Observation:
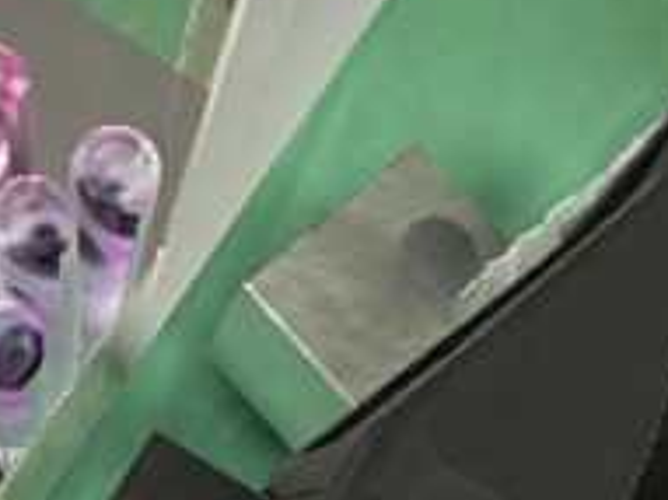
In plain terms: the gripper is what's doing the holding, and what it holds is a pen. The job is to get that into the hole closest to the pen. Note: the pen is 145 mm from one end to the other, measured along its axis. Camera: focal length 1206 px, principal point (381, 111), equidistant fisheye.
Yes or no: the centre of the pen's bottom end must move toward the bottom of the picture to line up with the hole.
no

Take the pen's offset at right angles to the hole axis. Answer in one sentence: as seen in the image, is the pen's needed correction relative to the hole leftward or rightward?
Its needed correction is leftward.

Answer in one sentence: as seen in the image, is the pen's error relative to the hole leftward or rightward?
Its error is rightward.

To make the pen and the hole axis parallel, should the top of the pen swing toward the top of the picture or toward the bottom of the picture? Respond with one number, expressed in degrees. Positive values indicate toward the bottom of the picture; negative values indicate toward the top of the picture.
-4

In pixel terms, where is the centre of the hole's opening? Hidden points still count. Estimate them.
(439, 253)

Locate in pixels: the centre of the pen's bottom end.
(488, 314)

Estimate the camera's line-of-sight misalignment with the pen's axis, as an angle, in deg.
22

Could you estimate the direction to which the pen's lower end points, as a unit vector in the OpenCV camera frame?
[-0.22, 0.37, 0.90]

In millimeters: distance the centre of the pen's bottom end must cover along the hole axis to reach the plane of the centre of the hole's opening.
2 mm

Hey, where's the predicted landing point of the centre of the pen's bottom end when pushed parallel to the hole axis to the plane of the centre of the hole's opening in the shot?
(485, 316)

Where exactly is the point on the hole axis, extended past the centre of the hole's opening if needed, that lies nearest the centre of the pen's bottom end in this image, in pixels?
(441, 251)
